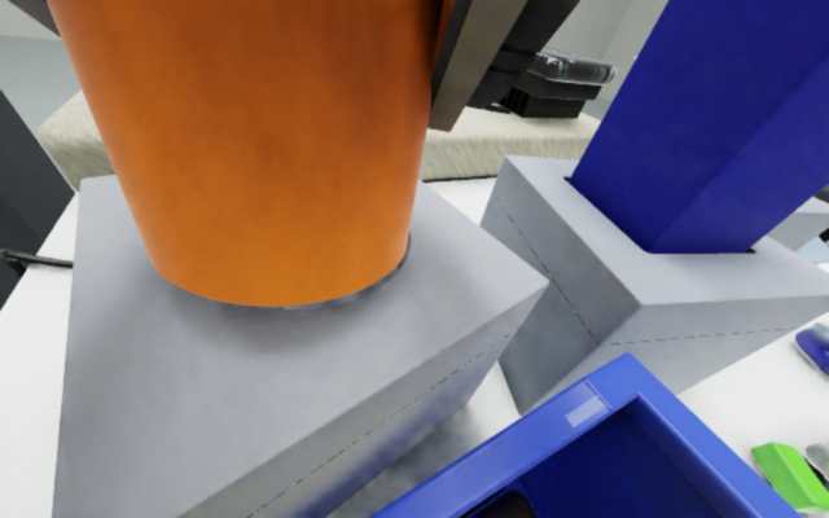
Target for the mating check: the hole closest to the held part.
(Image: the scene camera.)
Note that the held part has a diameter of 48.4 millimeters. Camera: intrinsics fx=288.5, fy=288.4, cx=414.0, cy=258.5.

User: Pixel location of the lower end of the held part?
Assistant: (296, 231)

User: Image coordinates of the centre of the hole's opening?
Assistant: (313, 229)

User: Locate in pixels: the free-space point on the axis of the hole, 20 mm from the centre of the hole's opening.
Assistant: (305, 156)

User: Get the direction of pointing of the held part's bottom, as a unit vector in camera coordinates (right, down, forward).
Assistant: [-0.16, 0.83, 0.54]

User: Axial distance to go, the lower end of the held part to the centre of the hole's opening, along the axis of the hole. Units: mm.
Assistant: 8.2 mm

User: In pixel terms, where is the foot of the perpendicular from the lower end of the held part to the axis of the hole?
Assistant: (310, 202)

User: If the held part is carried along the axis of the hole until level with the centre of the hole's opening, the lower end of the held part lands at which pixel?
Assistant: (300, 258)

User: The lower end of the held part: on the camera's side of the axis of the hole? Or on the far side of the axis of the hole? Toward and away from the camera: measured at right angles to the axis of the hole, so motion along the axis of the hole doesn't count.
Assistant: Camera's side

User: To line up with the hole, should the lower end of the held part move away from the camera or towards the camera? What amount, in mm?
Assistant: 11.0 mm away

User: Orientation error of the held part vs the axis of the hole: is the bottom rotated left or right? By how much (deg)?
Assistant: 4° left

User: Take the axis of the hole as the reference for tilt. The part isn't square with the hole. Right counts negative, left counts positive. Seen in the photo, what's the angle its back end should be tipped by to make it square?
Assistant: 4°

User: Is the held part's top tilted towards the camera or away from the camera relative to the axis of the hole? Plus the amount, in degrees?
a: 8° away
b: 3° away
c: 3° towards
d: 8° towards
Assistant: a

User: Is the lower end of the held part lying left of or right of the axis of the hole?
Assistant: Left

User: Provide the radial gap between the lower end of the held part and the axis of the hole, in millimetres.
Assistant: 11.7
